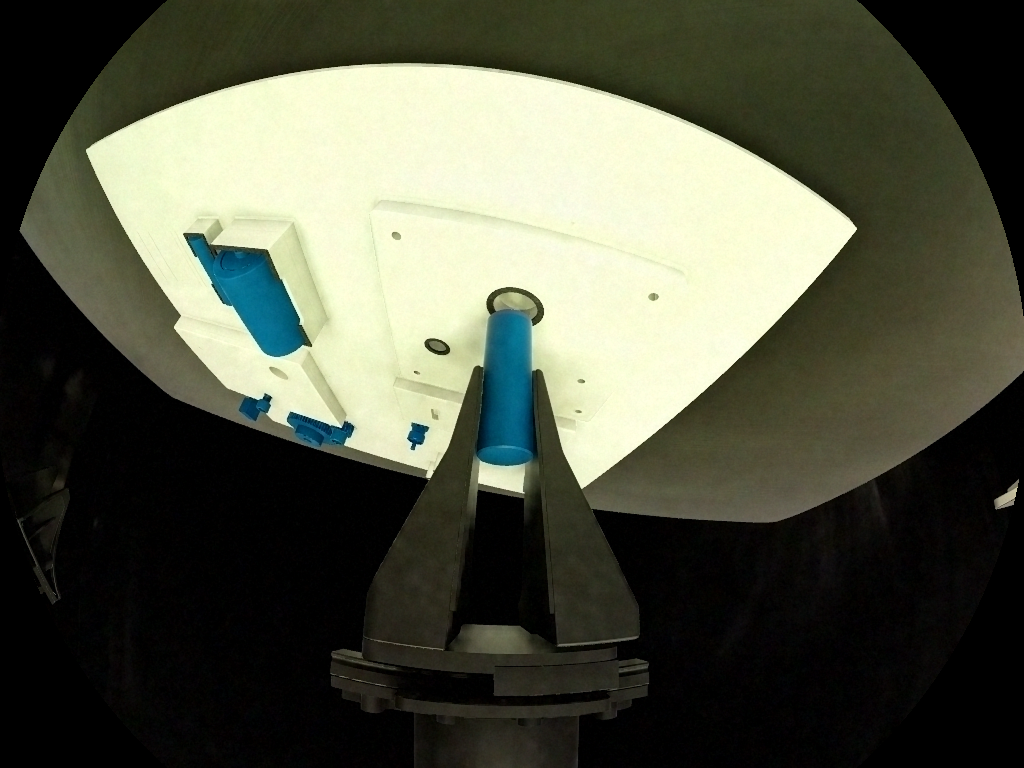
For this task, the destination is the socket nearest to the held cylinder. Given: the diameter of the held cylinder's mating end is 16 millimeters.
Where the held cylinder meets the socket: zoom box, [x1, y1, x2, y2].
[350, 190, 650, 490]
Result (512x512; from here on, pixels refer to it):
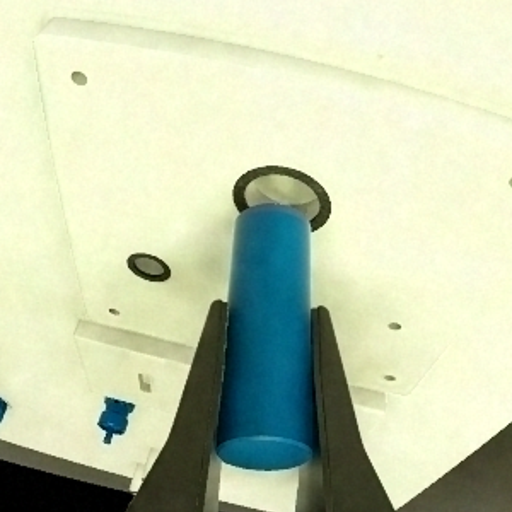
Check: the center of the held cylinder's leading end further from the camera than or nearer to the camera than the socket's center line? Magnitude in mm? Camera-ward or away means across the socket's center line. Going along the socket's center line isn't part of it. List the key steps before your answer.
Leading end at [272, 227], socket at [281, 202]
Gap along the axis ≈ 10.7 mm
Pushed straight in, it lands at [281, 191]
Its miss has a component of 10.8 px nearer to the camera
Scale that way ≈ 3.1 px/mm
Offset = 10.8 / 3.1 = 3.5 mm
Final answer: nearer, 3.5 mm
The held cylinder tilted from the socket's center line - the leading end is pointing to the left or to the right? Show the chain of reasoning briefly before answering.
Leading end at [272, 227]
30 mm back along its center line: [268, 355]
If it were straight, that would be at [239, 352]
The difference has a component of 28.4 px to the right
At about 5.59 px/mm, that's 28.4 / 5.59 = 5.1 mm
Its tail end leans asin(5.1 / 30) = 10° that way, so its leading end points to the left
Final answer: left
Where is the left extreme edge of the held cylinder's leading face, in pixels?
[233, 223]
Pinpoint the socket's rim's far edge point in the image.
[275, 227]
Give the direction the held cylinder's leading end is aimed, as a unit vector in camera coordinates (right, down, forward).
[0.02, -0.85, 0.52]
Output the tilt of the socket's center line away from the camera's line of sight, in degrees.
47°
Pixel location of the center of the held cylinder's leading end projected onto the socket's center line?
[272, 238]
